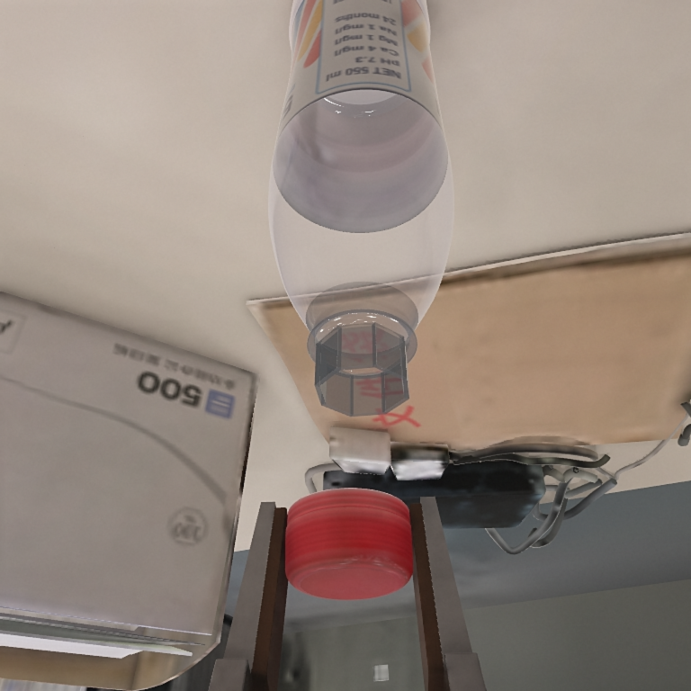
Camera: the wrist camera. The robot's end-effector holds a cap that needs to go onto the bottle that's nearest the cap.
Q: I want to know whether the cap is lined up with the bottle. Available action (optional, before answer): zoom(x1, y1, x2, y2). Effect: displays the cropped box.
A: zoom(180, 310, 490, 620)
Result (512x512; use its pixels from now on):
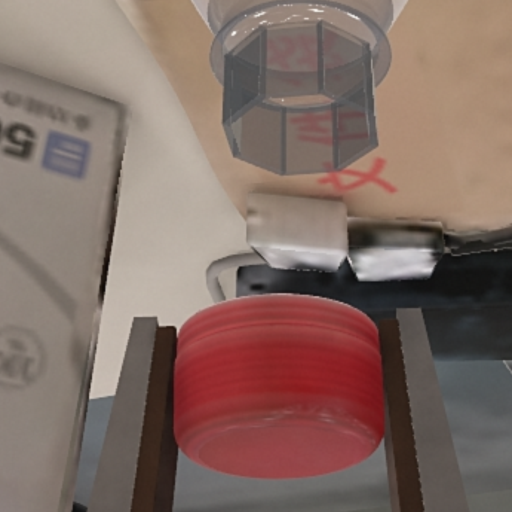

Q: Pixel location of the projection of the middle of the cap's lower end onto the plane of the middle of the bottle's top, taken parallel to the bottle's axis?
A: (278, 171)

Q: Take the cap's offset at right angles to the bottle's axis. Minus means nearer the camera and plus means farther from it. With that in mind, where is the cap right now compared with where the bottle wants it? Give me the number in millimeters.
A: +12 mm

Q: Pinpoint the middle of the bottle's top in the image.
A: (301, 134)

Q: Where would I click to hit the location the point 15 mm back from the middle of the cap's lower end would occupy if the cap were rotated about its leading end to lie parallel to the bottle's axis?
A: (277, 431)

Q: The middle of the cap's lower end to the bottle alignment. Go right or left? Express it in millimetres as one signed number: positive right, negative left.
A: 4

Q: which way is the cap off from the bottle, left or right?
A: left

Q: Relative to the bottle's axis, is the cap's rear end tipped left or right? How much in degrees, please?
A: Right, 1°

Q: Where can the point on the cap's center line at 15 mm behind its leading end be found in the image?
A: (279, 431)

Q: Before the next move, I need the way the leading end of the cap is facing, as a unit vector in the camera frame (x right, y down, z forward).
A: [-0.01, -0.79, 0.61]

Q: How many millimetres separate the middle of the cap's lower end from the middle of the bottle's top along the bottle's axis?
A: 30 mm

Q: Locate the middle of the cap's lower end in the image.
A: (278, 336)
